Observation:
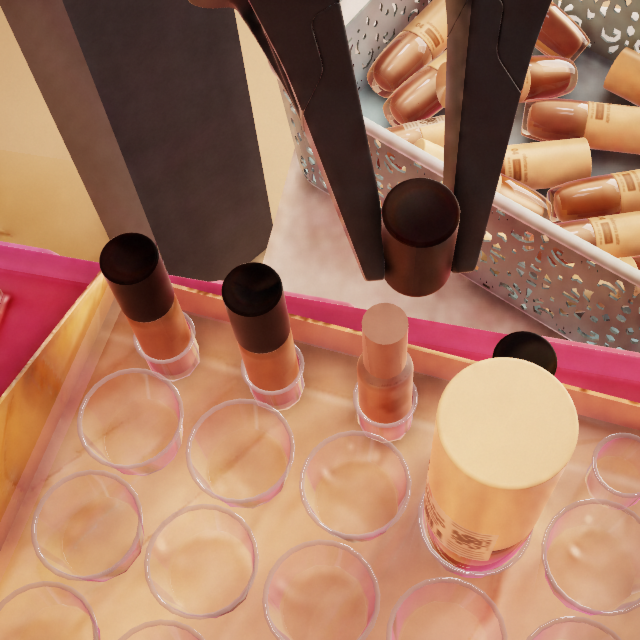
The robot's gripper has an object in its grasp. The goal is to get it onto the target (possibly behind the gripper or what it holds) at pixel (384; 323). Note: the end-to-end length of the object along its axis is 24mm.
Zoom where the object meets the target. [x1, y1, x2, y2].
[330, 150, 610, 430]
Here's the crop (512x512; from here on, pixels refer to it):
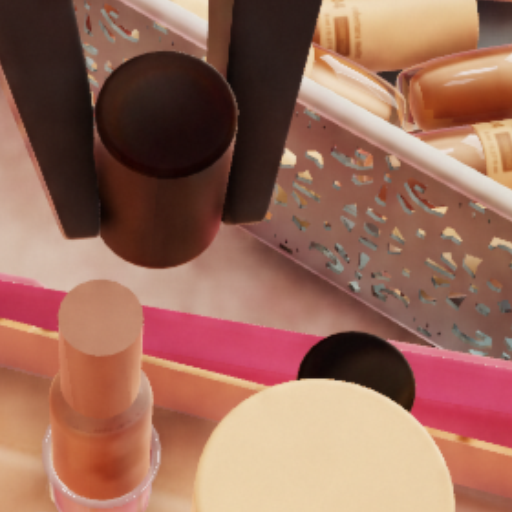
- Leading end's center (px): [156, 211]
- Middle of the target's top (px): [100, 317]
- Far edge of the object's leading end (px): [158, 154]
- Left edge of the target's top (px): [57, 315]
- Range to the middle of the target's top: 23.7 cm
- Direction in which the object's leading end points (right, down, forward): [0.04, 0.37, 0.93]
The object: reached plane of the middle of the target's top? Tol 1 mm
No
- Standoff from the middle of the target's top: 28.8 mm
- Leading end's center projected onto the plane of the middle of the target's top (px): [149, 322]
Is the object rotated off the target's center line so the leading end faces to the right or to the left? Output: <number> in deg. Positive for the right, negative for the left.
-1
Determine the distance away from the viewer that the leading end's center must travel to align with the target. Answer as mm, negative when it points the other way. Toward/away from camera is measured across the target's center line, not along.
0.4
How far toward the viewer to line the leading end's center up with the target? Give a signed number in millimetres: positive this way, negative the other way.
-0.4
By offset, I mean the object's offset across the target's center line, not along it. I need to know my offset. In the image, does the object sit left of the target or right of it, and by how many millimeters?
Right of it, 6.3 mm
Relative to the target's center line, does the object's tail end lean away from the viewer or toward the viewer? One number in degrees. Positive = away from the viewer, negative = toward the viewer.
-5
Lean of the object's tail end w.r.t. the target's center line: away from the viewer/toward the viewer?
Toward
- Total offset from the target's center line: 6.3 mm
